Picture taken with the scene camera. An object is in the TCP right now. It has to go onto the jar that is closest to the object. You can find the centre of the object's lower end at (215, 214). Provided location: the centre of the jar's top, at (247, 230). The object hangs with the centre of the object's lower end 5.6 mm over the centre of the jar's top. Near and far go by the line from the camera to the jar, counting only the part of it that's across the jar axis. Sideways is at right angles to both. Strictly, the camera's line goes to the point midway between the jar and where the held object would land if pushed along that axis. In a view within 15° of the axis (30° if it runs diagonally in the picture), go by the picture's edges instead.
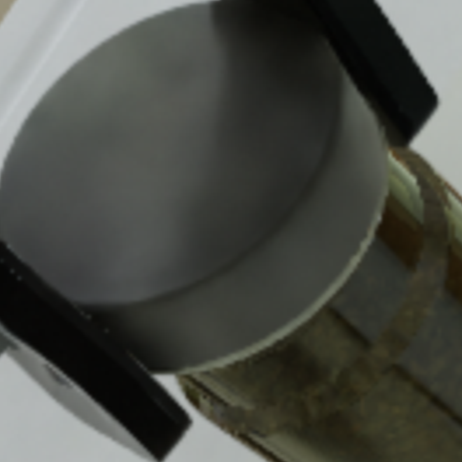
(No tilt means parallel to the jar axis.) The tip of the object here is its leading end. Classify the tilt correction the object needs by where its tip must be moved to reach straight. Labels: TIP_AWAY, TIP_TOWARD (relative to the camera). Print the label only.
TIP_TOWARD
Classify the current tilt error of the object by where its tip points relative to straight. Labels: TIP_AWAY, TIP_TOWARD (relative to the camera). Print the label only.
TIP_AWAY
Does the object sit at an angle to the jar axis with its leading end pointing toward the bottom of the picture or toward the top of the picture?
down
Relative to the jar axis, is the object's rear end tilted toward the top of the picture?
yes
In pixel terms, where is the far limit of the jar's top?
(170, 166)
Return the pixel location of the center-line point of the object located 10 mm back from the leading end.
(176, 164)
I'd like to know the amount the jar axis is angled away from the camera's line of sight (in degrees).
50
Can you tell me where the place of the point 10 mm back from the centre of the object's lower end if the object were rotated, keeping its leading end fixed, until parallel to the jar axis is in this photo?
(163, 170)
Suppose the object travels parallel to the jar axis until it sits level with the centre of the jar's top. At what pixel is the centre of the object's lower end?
(243, 238)
